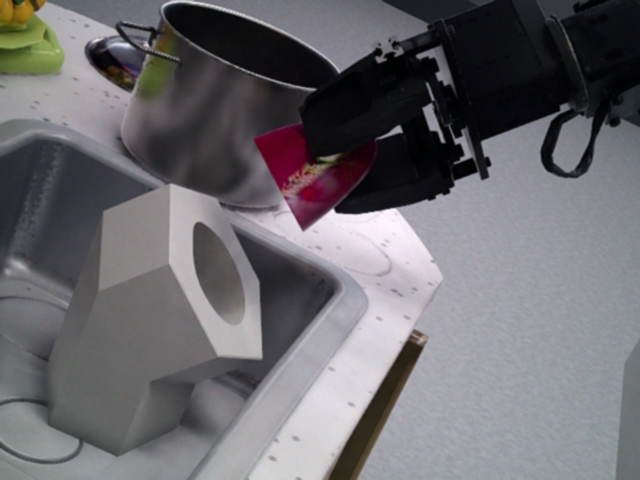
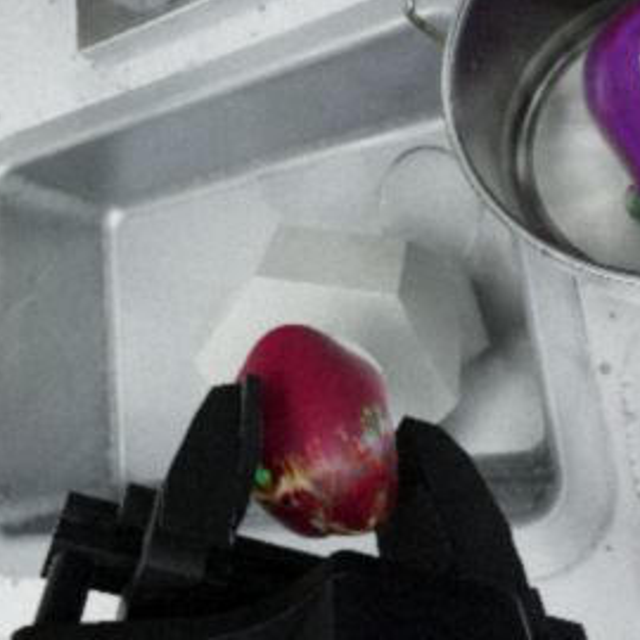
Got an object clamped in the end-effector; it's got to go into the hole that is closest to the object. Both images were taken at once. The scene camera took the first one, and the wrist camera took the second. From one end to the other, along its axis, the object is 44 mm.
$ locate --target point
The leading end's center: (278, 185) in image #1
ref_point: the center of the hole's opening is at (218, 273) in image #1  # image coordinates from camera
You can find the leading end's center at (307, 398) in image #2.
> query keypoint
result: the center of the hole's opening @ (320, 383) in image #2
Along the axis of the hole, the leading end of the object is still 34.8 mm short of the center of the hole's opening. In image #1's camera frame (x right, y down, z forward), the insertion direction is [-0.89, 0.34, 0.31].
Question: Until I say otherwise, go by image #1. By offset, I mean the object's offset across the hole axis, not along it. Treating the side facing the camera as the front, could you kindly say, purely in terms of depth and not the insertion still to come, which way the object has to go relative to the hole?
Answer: Toward the front
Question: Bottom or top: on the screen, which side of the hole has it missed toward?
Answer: top
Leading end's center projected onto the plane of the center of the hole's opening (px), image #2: (331, 317)
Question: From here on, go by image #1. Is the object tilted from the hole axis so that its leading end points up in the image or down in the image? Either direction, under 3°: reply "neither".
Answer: Down
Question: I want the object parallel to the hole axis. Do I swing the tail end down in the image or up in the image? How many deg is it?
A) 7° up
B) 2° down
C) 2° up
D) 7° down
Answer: D
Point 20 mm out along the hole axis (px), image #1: (261, 256)
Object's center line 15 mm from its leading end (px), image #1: (310, 168)
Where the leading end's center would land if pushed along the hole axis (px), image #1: (204, 215)
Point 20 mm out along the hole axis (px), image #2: (308, 429)
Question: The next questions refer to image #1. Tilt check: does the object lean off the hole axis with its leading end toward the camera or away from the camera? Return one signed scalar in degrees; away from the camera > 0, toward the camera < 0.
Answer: -18
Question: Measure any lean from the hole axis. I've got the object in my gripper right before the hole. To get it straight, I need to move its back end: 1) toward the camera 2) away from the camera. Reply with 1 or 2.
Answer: 1
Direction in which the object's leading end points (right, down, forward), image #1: [-0.88, 0.47, 0.00]
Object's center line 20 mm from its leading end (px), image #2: (313, 445)
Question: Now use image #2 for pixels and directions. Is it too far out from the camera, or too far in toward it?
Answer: Too far in toward the camera, 25.9 mm.
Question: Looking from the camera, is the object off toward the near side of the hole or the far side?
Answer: Near side
